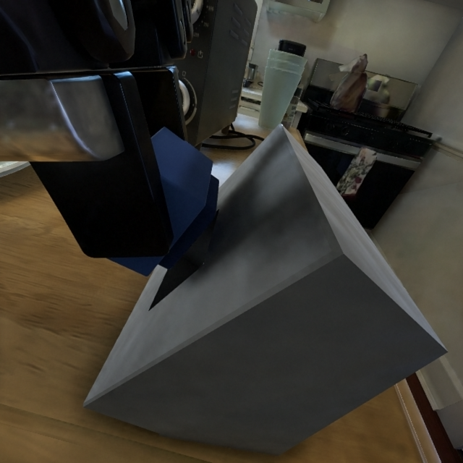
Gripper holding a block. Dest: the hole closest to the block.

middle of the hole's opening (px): (186, 256)
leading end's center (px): (195, 222)
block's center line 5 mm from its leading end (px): (182, 214)
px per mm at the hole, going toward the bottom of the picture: 2.7
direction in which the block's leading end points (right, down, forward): [0.79, 0.50, 0.36]
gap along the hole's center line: 6.6 mm
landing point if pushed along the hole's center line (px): (210, 234)
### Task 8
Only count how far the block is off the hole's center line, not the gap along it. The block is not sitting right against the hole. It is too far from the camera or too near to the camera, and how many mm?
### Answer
Too near to the camera, by 9.9 mm.
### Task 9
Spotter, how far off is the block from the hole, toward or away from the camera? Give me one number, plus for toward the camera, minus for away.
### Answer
+9.9 mm
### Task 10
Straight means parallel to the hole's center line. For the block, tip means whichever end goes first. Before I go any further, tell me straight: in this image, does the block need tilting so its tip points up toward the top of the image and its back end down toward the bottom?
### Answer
No
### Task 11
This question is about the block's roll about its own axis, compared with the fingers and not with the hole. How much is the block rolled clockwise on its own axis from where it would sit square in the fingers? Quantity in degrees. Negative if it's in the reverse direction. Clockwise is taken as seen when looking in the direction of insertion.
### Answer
-2
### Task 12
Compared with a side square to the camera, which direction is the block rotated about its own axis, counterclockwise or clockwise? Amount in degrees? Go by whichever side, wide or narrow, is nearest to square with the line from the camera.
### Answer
33° clockwise
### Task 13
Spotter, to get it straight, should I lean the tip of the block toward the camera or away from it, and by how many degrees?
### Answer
Toward the camera, 2°
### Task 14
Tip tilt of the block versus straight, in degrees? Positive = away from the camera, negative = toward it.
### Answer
+2°
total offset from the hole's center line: 15.3 mm
